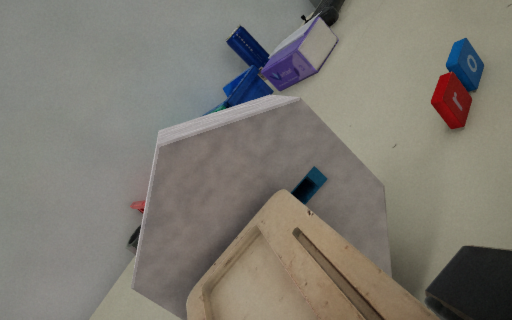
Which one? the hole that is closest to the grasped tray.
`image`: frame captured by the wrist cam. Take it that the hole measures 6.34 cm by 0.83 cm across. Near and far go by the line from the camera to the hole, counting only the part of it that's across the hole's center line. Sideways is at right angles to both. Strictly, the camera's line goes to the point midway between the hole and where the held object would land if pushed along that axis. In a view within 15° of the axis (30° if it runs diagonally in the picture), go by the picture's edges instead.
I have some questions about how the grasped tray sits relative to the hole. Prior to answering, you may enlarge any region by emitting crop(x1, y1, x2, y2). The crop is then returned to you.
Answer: crop(100, 40, 380, 320)
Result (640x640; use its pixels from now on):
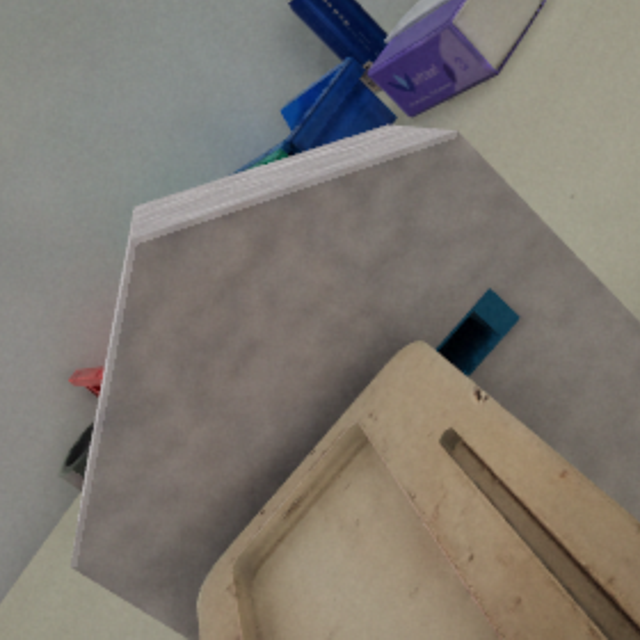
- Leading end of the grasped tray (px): (319, 469)
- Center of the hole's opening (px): (382, 442)
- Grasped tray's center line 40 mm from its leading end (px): (375, 593)
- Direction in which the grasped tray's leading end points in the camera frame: [-0.24, -0.19, 0.95]
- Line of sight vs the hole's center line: 30°
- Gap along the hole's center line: 4.9 mm
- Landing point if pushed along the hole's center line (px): (313, 458)
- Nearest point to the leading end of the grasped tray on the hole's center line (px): (389, 453)
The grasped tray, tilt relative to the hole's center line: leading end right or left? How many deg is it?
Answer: 0°
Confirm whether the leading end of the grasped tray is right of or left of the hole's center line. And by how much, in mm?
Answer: Left, 13.2 mm
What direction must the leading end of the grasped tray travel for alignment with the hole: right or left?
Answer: Right
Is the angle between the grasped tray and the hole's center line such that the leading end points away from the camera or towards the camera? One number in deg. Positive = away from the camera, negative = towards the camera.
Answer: 1
